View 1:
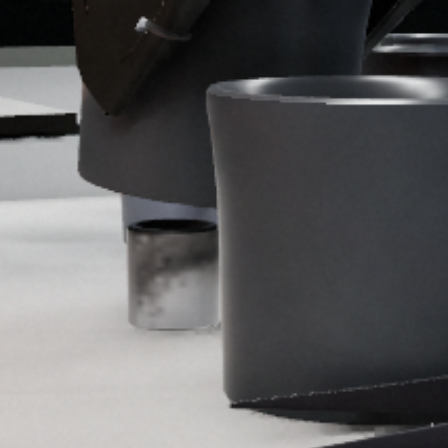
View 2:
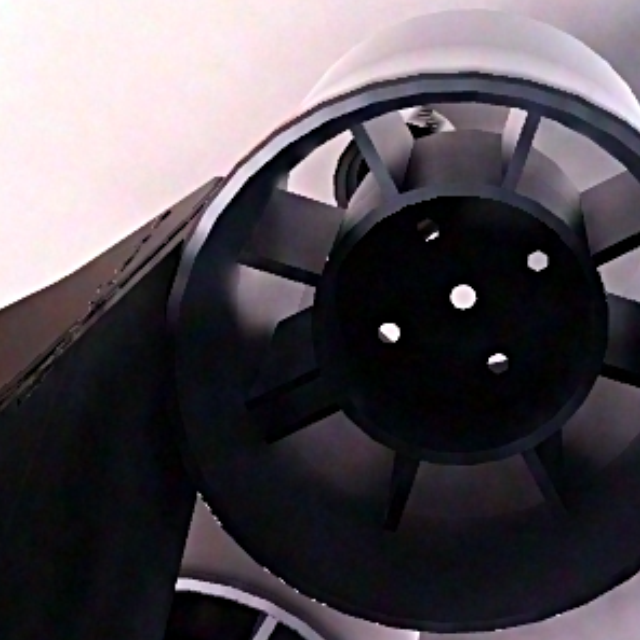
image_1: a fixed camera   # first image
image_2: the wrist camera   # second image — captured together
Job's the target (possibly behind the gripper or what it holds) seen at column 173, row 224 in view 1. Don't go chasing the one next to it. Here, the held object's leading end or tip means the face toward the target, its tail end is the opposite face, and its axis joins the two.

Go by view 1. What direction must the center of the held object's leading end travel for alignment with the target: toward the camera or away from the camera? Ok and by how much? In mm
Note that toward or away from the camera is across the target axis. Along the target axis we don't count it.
7.9 mm toward
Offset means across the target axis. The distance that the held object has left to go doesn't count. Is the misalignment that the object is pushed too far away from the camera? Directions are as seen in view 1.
Yes
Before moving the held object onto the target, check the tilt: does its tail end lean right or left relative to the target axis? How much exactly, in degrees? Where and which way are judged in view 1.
5° right
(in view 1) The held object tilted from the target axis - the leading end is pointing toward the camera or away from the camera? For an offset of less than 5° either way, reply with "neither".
neither
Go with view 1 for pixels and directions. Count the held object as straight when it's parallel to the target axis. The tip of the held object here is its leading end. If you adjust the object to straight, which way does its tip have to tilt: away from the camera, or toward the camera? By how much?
Toward the camera, 4 degrees
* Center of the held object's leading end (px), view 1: (212, 183)
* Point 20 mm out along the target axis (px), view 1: (171, 120)
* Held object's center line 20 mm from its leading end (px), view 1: (221, 82)
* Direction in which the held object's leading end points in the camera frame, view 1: [-0.11, 0.96, 0.24]
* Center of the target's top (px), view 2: (396, 185)
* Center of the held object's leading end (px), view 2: (471, 198)
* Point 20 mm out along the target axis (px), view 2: (379, 215)
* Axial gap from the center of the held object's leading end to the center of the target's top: 7.1 mm
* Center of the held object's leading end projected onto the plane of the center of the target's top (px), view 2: (474, 187)
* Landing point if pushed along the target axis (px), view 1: (212, 218)
